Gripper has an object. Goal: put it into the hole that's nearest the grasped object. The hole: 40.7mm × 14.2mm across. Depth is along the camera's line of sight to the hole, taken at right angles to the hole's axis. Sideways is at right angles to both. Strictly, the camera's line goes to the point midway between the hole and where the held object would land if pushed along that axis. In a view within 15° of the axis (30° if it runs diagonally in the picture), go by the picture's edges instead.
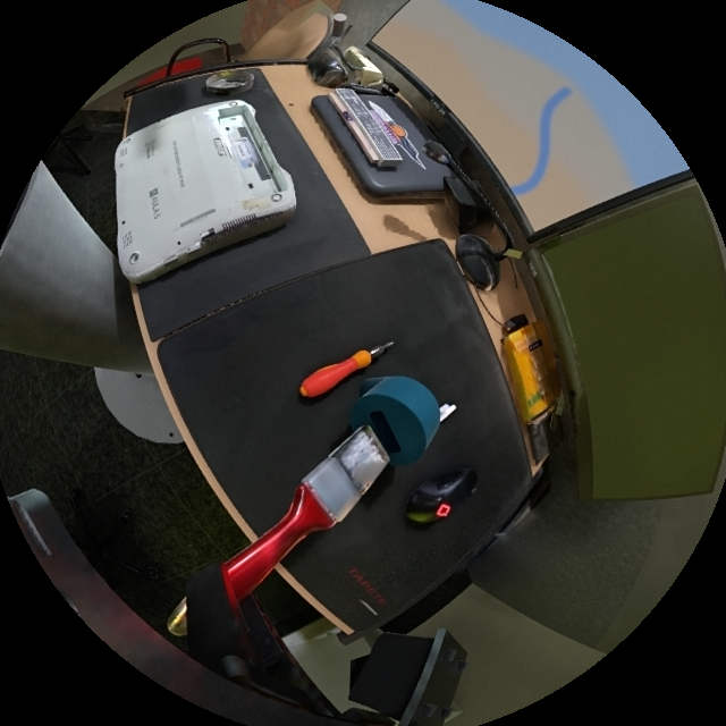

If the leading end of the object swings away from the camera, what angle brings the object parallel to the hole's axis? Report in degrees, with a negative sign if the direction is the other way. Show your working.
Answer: If it were straight, the object would be seen about 48° from end-on
It's seen about 47° from end-on
Its tail end leans 48 - 47 = 1° toward the camera, so its leading end points away from the camera
=> -1
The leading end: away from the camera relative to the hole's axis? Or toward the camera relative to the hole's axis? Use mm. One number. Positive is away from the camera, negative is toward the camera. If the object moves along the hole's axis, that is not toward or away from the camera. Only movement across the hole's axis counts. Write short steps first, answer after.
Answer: Leading end at (376, 442), hole at (385, 432)
Gap along the axis ≈ 5.9 mm
Pushed straight in, it lands at (380, 438)
Its miss has a component of 8.1 px away from the camera
Scale that way ≈ 0.83 px/mm
Offset = 8.1 / 0.83 = 9.8 mm
=> 9.8
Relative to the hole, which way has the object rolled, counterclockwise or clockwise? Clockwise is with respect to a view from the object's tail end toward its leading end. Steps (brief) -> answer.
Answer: Across its leading end, its midline runs from (365, 424) to (387, 459)
Matched to the hole, that would run from (367, 424) to (385, 460)
So it's rolled about 6° counterclockwise
=> counterclockwise
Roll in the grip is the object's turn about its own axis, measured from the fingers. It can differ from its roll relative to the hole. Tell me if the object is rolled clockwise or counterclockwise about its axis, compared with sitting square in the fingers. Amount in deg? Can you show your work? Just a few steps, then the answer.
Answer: Across its leading end, its midline runs from (365, 424) to (387, 459)
Square in the fingers, that would run from (367, 424) to (385, 460)
So it's rolled about 6° counterclockwise
=> counterclockwise, 6°
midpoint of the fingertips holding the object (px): (222, 589)
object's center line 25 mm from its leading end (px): (360, 460)
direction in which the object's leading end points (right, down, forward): [0.52, -0.32, 0.79]
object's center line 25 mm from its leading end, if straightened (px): (360, 460)
